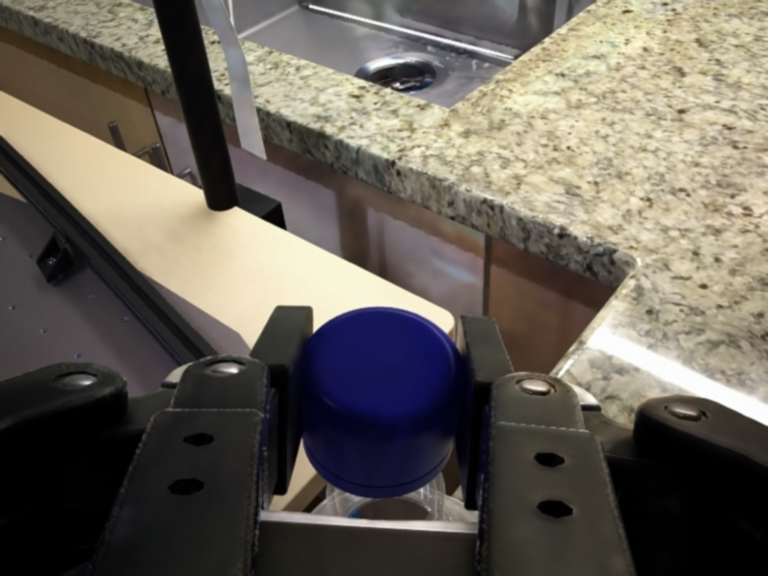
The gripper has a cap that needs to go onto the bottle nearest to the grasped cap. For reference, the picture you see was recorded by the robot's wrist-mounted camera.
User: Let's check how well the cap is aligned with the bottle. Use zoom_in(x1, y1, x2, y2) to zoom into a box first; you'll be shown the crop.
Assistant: zoom_in(250, 300, 510, 560)
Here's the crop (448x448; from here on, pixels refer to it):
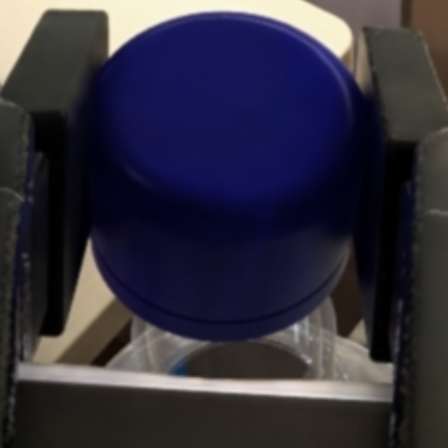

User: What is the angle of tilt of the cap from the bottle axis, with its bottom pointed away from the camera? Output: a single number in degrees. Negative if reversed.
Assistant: 1

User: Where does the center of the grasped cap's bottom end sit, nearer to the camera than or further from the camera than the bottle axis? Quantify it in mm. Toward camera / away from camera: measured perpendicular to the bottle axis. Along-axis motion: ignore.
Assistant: further, 2.6 mm

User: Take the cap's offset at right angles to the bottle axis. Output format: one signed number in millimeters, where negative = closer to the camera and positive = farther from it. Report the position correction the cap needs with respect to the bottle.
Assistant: -2.6

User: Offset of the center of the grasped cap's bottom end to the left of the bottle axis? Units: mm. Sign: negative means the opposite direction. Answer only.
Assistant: 0.0

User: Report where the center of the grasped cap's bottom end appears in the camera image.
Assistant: (220, 226)

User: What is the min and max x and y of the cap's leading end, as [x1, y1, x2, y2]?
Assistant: [89, 125, 349, 344]

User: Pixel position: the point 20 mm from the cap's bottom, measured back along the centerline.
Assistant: (226, 114)

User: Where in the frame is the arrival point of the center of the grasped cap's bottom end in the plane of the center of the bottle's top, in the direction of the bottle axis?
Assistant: (230, 308)
